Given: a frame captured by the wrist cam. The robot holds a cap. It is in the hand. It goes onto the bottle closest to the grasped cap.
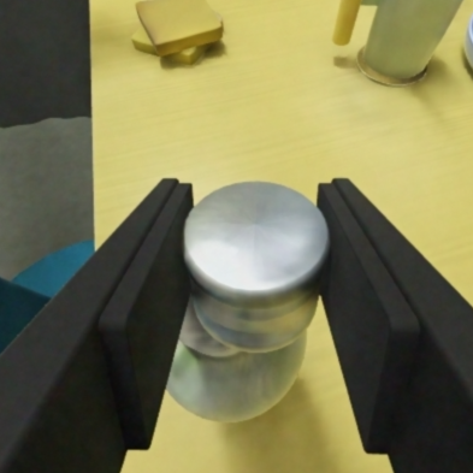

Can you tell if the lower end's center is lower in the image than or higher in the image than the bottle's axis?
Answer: lower

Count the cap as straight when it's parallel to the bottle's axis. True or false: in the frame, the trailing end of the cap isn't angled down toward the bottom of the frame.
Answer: True
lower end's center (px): (255, 290)
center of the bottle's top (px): (213, 292)
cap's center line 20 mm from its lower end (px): (255, 232)
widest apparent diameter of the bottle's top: 111 px
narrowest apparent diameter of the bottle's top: 102 px
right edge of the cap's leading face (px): (316, 290)
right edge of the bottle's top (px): (266, 292)
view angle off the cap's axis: 33°
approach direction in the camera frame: [0.02, 0.53, 0.85]
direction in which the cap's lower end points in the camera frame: [0.02, 0.79, 0.61]

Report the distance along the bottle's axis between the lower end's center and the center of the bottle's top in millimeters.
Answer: Can't tell exactly from nearly end-on: about 4 to 15 mm. A look from the side would help.
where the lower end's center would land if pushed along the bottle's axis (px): (255, 297)
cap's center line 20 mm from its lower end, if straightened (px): (255, 265)
